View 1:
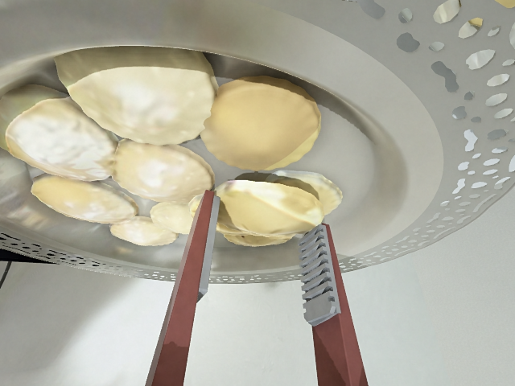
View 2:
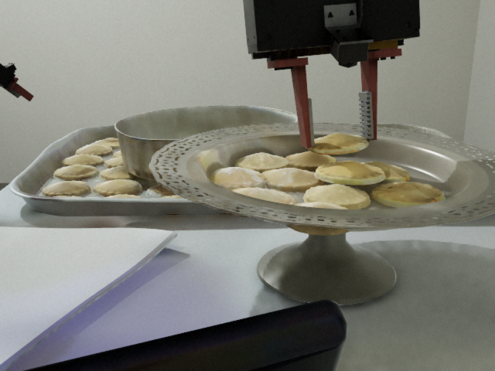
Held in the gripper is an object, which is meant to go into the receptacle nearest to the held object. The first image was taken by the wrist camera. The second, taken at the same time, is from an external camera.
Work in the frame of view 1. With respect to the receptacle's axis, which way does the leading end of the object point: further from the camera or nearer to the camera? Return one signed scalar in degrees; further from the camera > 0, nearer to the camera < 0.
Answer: 0.6
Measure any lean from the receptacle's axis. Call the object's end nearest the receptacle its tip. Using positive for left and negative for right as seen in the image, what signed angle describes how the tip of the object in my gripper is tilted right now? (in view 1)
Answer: -4.3°
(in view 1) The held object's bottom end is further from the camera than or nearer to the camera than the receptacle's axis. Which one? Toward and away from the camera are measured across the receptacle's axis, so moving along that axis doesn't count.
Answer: nearer
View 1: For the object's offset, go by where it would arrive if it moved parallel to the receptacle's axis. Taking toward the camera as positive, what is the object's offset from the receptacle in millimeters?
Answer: 33.2 mm
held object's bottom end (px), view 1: (267, 210)
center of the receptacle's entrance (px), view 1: (207, 226)
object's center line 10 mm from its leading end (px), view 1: (266, 229)
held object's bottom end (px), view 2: (338, 145)
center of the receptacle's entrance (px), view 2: (332, 164)
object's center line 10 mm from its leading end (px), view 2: (337, 134)
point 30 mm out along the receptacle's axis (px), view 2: (334, 127)
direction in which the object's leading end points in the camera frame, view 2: [0.07, 0.94, 0.33]
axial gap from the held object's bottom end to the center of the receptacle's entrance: 4.3 mm
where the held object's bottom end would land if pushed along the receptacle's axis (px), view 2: (337, 150)
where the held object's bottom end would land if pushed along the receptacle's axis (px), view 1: (267, 202)
